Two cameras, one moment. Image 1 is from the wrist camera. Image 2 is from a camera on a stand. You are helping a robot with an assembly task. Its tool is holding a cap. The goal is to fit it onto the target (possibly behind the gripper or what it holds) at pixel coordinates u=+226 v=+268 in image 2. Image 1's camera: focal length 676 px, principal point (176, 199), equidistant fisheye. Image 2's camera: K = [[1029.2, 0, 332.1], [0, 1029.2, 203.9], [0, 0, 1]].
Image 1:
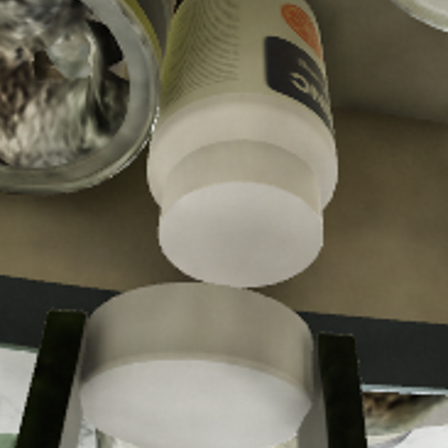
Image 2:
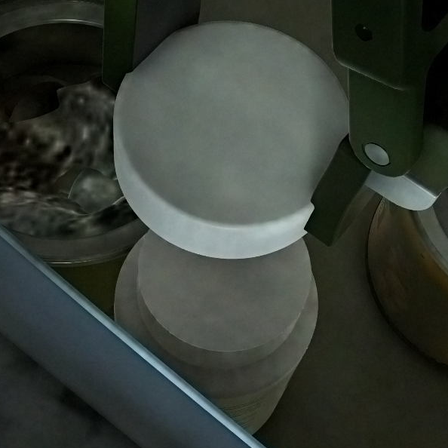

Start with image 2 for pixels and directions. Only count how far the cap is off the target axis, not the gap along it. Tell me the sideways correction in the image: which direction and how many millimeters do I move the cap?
Right, 4.8 mm
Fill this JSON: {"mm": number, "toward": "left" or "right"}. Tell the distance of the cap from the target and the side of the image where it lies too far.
{"mm": 4.8, "toward": "left"}
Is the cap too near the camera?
No
